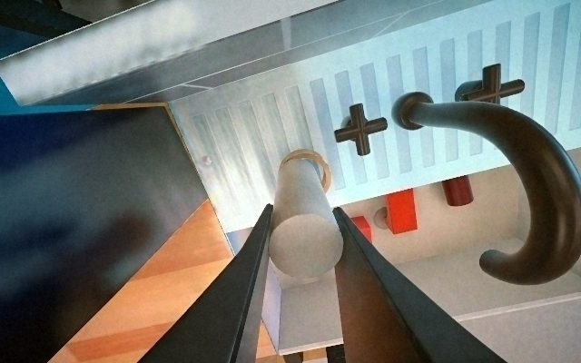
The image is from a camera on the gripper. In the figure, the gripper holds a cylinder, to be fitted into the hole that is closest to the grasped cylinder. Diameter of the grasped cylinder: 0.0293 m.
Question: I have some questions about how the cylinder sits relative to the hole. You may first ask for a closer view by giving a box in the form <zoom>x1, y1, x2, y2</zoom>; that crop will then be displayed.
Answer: <zoom>220, 140, 360, 280</zoom>
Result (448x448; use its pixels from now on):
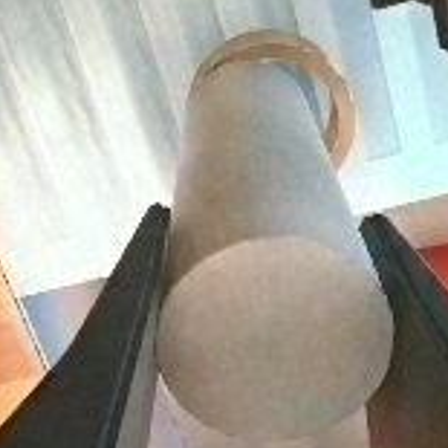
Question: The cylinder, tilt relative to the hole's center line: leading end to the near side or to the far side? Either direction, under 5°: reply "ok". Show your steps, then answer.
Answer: If it were straight, the cylinder would be seen about 19° from end-on
It's seen about 18° from end-on
Its back end leans 19 - 18 = 1° to the near side, so its leading end points to the far side
Answer: ok
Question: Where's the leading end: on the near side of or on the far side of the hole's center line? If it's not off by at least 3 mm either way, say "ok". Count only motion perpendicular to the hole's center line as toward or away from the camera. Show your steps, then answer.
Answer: Leading end at (246, 120), hole at (270, 126)
Gap along the axis ≈ 0.3 mm
Pushed straight in, it lands at (246, 120)
Its miss has a component of 9.1 px to the near side
Scale that way ≈ 4.01 px/mm
Offset = 9.1 / 4.01 = 2.3 mm
Answer: ok
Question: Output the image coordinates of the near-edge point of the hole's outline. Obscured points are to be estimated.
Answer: (262, 59)
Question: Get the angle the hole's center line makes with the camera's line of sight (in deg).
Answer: 19°
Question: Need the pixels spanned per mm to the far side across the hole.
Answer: 4.0
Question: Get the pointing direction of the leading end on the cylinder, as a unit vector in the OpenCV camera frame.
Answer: [-0.01, -0.32, 0.95]
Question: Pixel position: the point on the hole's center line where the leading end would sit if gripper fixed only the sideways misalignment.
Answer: (270, 127)
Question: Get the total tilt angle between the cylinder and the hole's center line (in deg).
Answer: 1°
